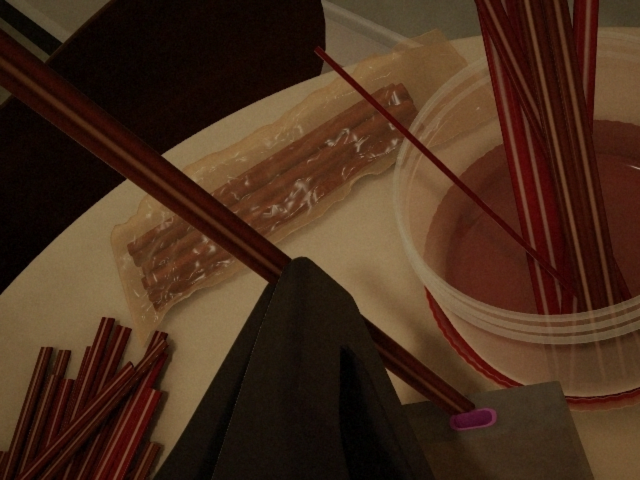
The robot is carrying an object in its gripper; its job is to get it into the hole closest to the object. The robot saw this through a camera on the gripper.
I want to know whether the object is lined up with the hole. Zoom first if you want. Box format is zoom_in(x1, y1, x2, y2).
zoom_in(360, 310, 530, 480)
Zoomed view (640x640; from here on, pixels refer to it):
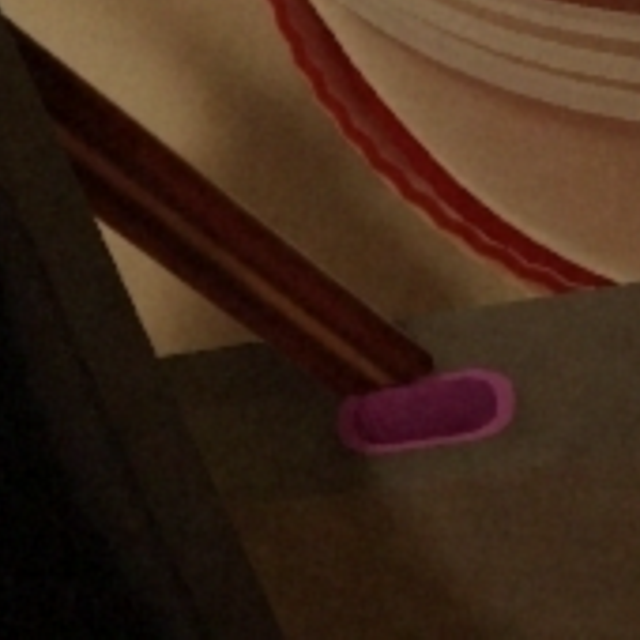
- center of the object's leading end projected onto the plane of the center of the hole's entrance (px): (388, 385)
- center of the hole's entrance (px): (425, 411)
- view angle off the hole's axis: 36°

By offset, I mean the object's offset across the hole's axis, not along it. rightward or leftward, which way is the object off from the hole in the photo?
leftward

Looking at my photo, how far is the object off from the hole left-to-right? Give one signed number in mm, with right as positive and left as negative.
-1.1 mm
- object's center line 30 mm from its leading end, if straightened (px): (202, 27)
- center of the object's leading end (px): (382, 373)
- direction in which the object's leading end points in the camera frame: [0.58, 0.49, 0.65]
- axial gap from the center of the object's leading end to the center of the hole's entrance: 1.2 mm
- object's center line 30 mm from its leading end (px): (95, 155)

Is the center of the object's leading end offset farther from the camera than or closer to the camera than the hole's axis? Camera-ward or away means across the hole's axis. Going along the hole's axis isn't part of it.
farther

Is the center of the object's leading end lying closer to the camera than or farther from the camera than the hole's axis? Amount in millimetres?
farther, 2.5 mm

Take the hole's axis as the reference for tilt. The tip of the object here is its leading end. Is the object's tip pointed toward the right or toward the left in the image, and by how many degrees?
Toward the right, 14°

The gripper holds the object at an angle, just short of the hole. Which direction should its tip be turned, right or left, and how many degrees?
Left, 14 degrees

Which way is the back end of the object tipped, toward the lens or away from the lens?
Toward the lens

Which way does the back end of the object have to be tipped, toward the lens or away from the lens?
Away from the lens
